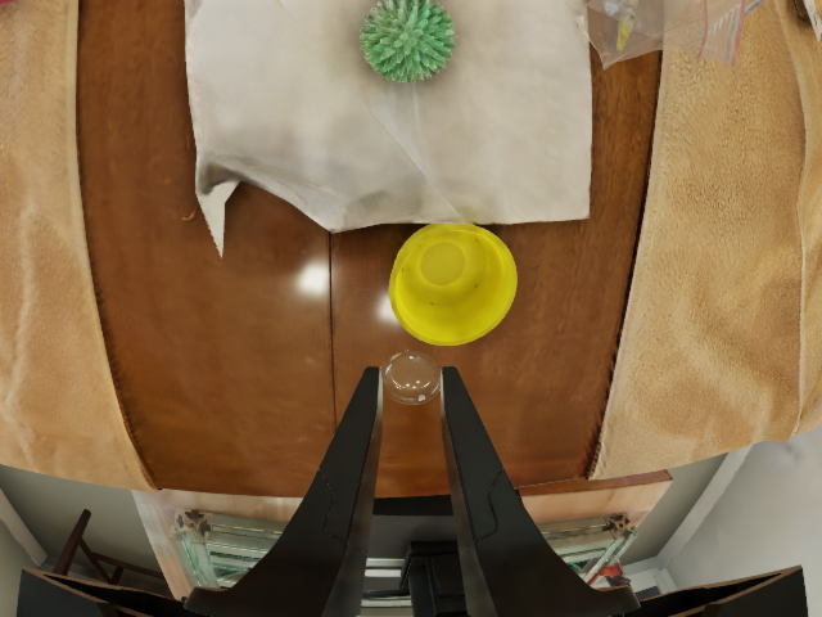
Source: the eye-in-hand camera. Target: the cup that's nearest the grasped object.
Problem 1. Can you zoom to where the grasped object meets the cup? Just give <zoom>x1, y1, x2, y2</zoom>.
<zoom>200, 100, 610, 510</zoom>
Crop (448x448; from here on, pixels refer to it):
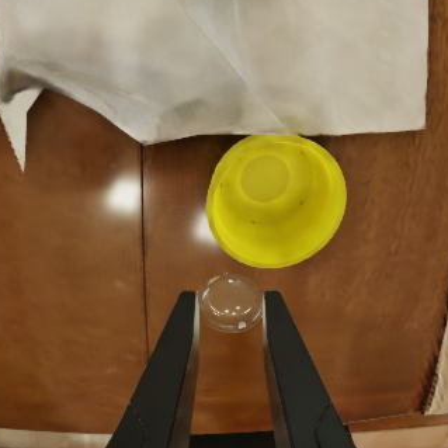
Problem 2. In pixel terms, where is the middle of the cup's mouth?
[278, 206]
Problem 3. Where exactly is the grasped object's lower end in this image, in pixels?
[230, 297]
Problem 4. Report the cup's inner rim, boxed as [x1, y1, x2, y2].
[212, 143, 341, 263]
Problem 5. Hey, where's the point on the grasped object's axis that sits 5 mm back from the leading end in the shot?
[231, 308]
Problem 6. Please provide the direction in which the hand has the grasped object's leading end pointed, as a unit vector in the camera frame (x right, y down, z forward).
[-0.05, -0.43, 0.90]
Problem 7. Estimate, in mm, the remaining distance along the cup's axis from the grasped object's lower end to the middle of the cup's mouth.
66.4 mm
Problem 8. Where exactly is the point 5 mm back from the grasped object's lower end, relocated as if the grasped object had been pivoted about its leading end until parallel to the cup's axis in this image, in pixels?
[232, 308]
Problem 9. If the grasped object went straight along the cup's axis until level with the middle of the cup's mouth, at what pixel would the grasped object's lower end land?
[212, 204]
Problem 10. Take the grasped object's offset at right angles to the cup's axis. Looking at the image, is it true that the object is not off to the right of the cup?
Yes
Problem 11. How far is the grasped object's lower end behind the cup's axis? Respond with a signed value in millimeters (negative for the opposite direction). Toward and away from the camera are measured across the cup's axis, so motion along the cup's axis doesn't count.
-10.7
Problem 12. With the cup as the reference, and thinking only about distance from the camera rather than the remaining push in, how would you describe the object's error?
Closer to the camera than the target
